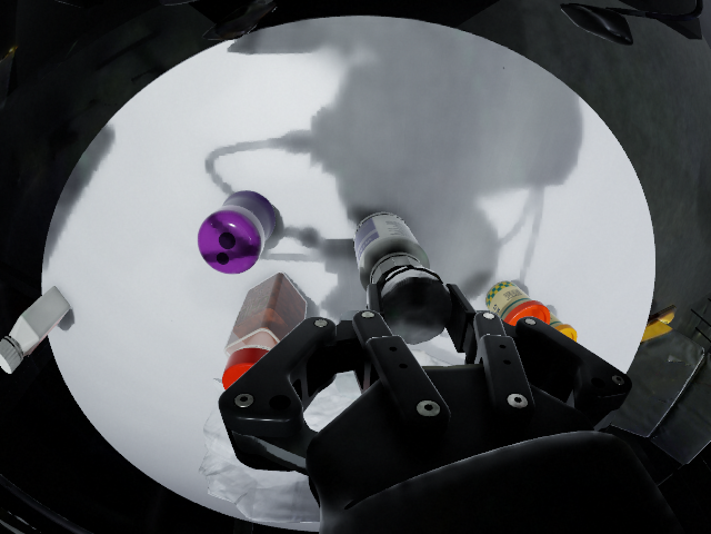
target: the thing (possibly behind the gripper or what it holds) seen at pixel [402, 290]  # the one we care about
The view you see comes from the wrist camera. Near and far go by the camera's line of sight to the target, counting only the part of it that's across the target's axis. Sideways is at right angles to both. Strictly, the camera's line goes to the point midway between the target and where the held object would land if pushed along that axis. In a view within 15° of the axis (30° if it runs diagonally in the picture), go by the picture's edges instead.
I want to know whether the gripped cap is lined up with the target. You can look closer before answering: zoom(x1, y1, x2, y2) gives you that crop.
zoom(350, 250, 470, 370)
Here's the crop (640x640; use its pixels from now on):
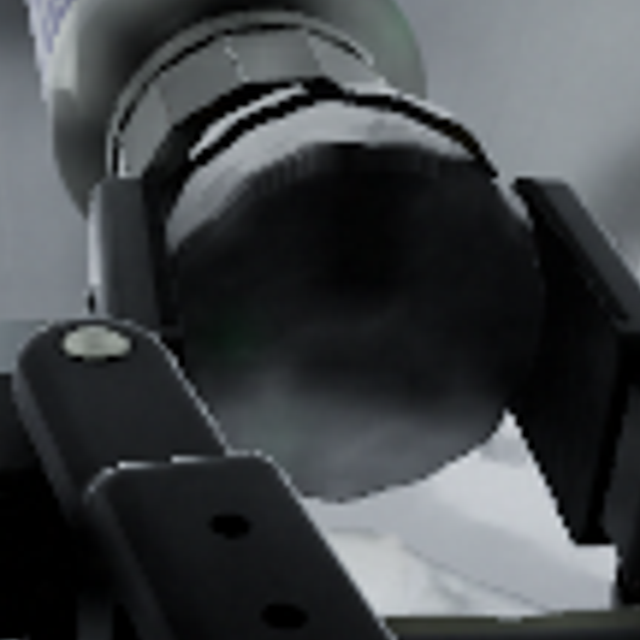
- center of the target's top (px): x=280, y=214
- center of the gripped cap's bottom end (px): x=330, y=267
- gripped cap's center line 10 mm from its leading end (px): x=347, y=308
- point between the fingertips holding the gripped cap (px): x=326, y=257
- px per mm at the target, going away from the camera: 7.6
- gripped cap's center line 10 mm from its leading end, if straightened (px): x=353, y=323
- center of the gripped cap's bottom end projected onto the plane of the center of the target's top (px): x=302, y=202

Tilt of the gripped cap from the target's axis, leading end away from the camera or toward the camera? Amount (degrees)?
away, 10.6°

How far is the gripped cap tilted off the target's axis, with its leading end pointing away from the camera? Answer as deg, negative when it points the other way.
10.6
